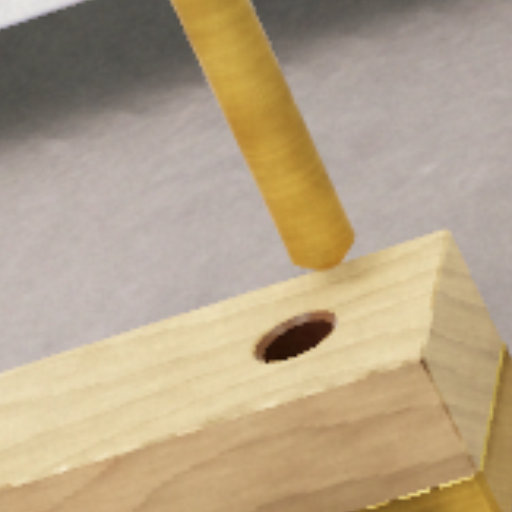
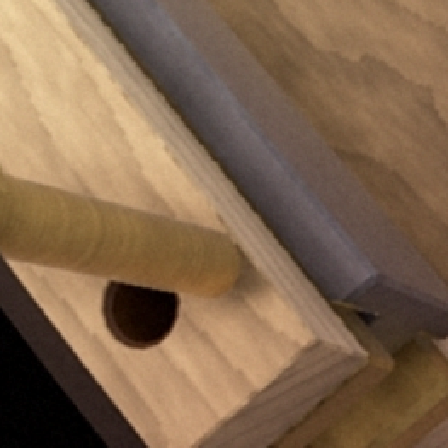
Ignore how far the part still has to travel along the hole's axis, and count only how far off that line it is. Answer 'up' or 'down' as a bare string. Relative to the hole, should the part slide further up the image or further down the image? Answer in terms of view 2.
down
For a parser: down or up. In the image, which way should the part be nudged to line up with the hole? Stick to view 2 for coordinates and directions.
down
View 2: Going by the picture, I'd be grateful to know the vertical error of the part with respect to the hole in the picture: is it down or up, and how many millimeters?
Up, 5.5 mm
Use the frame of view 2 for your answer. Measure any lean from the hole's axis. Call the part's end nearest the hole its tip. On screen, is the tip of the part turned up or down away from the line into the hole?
up
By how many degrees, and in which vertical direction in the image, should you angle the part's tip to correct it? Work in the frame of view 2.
3° down
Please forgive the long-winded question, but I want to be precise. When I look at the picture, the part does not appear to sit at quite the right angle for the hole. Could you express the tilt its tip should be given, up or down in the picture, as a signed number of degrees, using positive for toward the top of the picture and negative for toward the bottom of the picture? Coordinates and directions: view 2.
-3°
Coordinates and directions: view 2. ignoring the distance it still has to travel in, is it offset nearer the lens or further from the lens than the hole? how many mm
nearer the lens, 6.9 mm
